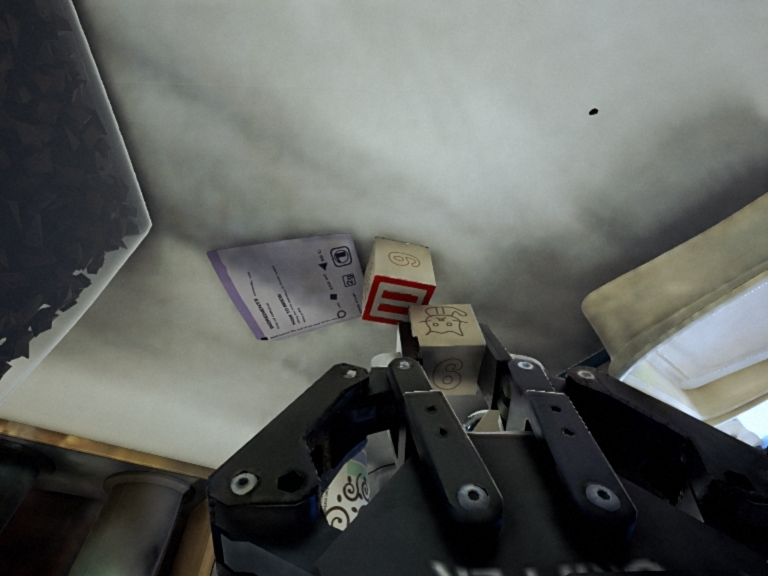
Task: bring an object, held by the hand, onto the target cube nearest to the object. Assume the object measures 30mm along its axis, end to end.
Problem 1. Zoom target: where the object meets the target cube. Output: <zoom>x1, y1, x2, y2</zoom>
<zoom>300, 160, 530, 390</zoom>
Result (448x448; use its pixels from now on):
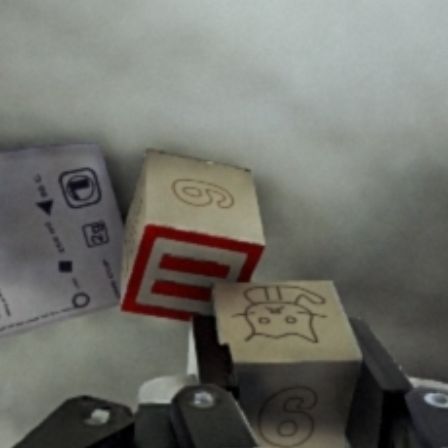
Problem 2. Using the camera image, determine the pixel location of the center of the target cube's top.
(190, 280)
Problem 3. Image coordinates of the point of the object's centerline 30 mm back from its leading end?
(287, 413)
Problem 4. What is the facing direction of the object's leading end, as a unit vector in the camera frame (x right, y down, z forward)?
[-0.02, -0.52, 0.85]
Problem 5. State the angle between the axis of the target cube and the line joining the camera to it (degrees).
44 degrees
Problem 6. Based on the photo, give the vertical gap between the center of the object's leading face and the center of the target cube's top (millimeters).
2.6 mm
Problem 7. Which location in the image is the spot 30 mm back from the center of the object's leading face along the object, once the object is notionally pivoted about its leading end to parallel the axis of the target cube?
(284, 428)
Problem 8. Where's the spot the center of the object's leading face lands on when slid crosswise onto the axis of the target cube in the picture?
(190, 287)
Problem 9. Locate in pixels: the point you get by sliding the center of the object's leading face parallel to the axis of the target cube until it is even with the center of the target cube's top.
(266, 321)
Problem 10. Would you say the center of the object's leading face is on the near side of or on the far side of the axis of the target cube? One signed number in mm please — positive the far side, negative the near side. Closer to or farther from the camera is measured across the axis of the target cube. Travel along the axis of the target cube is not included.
17.7
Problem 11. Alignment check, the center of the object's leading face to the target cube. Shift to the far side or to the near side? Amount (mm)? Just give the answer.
near side, 17.7 mm
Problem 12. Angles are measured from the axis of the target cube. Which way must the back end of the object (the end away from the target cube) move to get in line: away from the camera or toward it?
Away from the camera
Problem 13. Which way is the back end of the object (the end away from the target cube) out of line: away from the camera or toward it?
Toward it
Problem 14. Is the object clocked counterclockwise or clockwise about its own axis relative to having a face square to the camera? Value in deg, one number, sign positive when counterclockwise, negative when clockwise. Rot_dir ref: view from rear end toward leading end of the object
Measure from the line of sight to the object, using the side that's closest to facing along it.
-14
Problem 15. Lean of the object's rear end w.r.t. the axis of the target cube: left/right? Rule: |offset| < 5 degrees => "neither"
neither
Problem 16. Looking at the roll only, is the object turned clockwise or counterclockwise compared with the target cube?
counterclockwise
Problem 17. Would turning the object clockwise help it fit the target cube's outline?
Yes.
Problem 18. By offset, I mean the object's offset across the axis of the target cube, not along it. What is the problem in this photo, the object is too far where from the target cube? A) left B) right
B
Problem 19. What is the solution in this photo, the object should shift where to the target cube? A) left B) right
A
